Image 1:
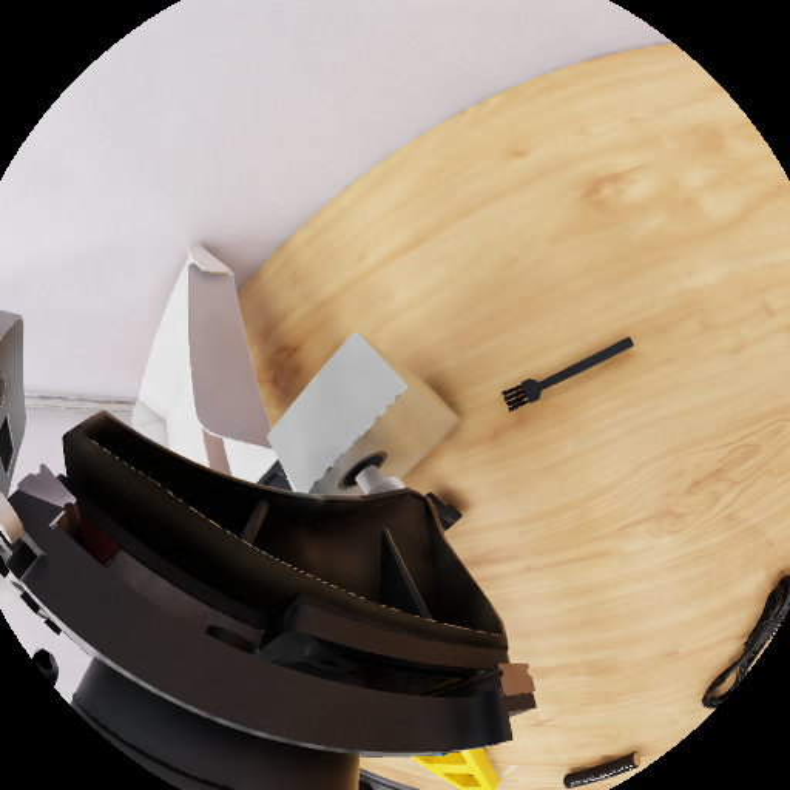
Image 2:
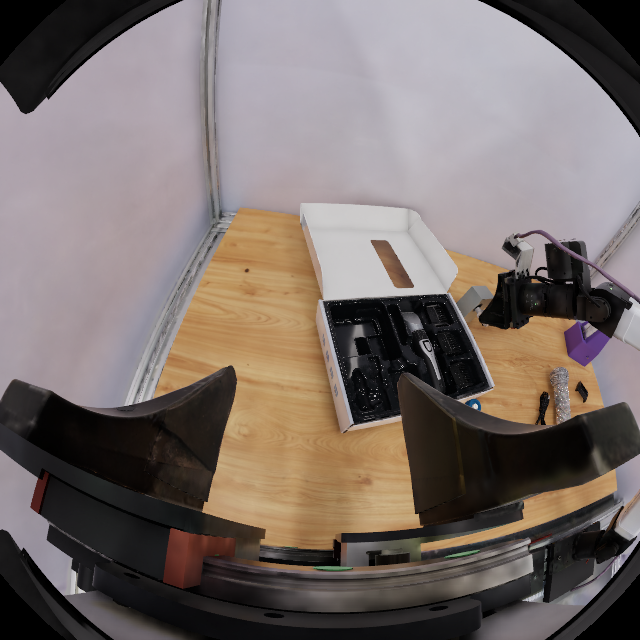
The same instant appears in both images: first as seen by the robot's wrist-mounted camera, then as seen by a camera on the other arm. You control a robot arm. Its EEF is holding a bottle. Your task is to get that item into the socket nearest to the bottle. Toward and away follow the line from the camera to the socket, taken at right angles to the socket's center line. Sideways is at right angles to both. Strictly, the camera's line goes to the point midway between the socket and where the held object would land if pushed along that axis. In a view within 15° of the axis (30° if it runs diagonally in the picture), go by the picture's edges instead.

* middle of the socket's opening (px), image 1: (363, 471)
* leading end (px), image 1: (365, 473)
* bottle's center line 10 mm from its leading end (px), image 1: (378, 489)
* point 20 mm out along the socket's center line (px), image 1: (388, 504)
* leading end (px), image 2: (476, 308)
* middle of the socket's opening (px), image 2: (477, 307)
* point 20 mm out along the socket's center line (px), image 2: (483, 315)
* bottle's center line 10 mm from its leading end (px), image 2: (479, 312)
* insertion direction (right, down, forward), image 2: [-0.36, -0.79, 0.49]
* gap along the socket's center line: 1 mm
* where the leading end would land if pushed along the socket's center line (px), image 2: (476, 308)
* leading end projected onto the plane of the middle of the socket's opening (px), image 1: (364, 472)
